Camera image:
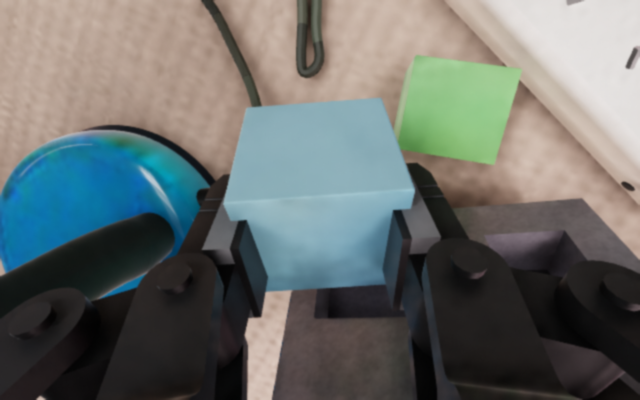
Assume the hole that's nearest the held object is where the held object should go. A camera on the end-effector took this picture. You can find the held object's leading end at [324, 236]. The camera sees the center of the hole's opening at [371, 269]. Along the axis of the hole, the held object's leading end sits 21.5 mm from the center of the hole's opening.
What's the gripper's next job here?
Tilt the held object's tail end 7° left and 10° away from the camera, pivoting on its leading end. Turn it 6° clockwise, as seen from its tail end. Shift the held object 1.29 cm right and 0.16 cm away from the camera. Then push it straight in.

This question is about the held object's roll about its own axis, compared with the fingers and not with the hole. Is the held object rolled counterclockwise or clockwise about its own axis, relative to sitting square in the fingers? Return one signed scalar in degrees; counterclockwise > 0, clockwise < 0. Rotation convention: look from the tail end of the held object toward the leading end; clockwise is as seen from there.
+1
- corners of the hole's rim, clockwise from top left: [322, 235], [417, 229], [438, 316], [313, 318]
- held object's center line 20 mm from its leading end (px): [321, 190]
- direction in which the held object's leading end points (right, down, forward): [0.05, 0.67, 0.74]
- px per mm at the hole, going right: 2.9
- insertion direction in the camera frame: [0.18, 0.77, 0.61]
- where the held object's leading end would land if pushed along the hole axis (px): [335, 279]
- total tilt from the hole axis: 12°
